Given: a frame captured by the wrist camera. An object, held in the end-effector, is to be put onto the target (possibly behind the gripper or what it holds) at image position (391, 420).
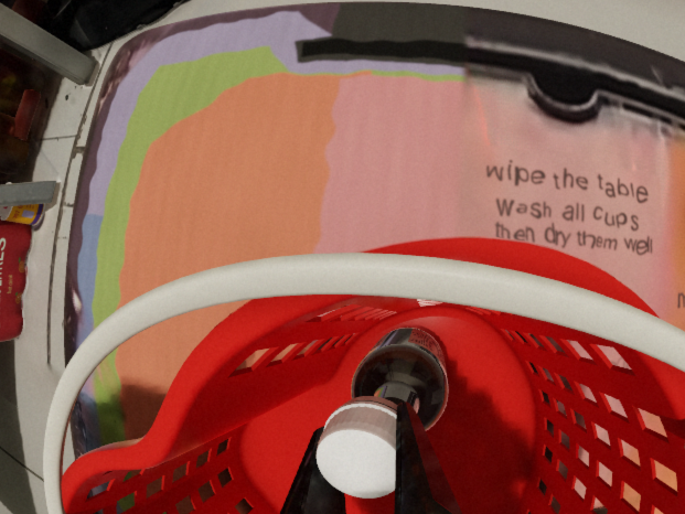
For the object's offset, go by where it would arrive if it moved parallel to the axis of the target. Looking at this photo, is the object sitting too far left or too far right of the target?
It's sitting too far left.

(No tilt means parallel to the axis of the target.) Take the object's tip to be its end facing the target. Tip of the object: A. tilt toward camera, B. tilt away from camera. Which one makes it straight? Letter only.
B

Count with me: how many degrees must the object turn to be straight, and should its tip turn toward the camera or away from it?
12 degrees, away from the camera.

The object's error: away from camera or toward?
Toward the camera.

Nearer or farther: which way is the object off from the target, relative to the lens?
Nearer
